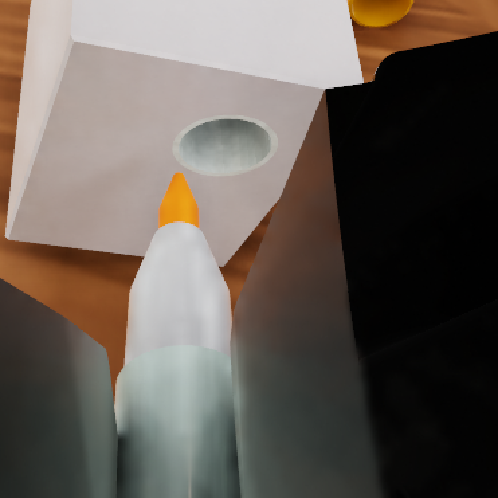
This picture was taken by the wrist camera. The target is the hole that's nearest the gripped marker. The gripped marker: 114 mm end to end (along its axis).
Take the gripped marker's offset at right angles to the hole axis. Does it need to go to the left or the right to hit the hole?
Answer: right
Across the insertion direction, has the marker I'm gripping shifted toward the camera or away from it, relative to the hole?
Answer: It has shifted toward the camera.
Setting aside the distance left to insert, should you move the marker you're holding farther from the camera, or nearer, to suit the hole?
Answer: Farther
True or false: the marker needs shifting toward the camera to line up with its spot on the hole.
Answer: False
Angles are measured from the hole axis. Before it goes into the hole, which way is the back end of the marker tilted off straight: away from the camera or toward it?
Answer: The back end is tilted 10° toward the camera.
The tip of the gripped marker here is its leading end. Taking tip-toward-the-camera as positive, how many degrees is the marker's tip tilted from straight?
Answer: -10 degrees
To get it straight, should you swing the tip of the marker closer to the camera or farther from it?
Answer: closer
